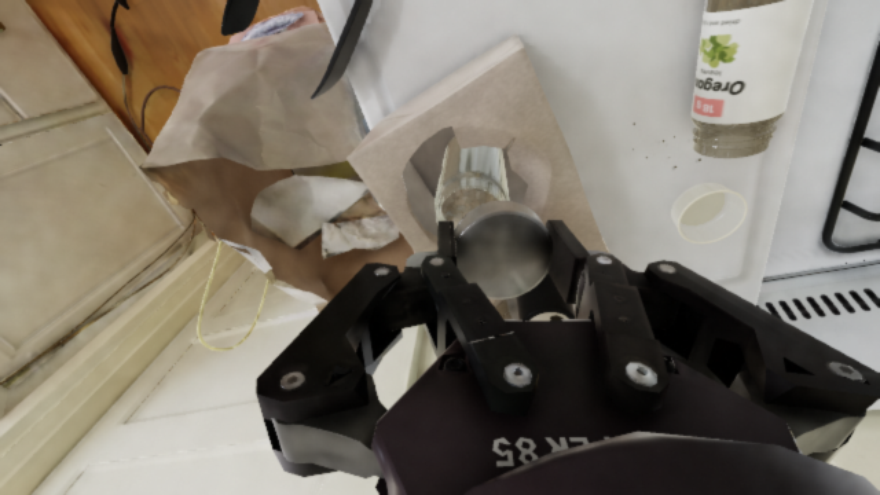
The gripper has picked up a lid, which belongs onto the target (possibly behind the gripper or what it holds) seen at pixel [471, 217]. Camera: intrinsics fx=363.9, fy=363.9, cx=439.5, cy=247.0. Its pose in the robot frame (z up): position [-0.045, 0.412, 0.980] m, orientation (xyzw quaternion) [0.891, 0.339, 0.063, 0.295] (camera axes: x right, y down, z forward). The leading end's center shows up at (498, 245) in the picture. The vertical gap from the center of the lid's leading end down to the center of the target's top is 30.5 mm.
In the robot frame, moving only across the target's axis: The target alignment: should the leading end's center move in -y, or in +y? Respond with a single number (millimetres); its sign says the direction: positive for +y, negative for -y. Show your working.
Move right ≈ -13.4 mm, along [0.71, 0.71, 0.00]
Move away from the camera ≈ 2.3 mm, along [0.71, -0.71, 0.00]
y: -13.4 × 0.71 + 2.3 × -0.71 = -11.1 mm
Answer: -11.1

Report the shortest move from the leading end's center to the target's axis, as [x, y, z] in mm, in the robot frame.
[-7.9, -11.1, 0.0]

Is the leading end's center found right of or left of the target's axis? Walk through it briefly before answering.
Leading end at (498, 245), target at (471, 217)
Gap along the axis ≈ 30.5 mm
Pushed straight on, it lands at (496, 213)
Its miss has a component of 25.0 px right
Scale that way ≈ 1.86 px/mm
Offset = 25.0 / 1.86 = 13.4 mm
Answer: Right

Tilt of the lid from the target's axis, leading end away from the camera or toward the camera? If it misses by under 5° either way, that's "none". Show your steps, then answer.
Leading end at (498, 245)
10 mm back along its center line: (502, 255)
If it were straight, that would be at (499, 258)
The difference has a component of 2.6 px toward the camera
At about 1.81 px/mm, that's 2.6 / 1.81 = 1.4 mm
Its back end leans asin(1.4 / 10) = 8° that way, so its leading end points away from the camera
Answer: Away

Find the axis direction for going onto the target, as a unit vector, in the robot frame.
[0.00, 0.00, -1.00]

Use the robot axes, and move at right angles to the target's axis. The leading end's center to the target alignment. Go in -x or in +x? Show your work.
Move right ≈ -13.4 mm, along [0.71, 0.71, 0.00]
Move away from the camera ≈ 2.3 mm, along [0.71, -0.71, 0.00]
x: -13.4 × 0.71 + 2.3 × 0.71 = -7.9 mm
Answer: -x

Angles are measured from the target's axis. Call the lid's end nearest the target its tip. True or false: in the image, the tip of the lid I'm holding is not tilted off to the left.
False

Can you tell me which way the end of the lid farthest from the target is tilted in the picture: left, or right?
Right
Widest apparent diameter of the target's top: 71 px
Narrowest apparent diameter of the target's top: 62 px
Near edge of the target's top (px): (469, 184)
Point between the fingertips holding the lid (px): (497, 238)
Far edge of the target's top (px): (472, 247)
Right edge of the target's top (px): (507, 216)
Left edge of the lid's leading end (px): (451, 248)
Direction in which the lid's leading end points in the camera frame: [-0.02, -0.44, 0.90]
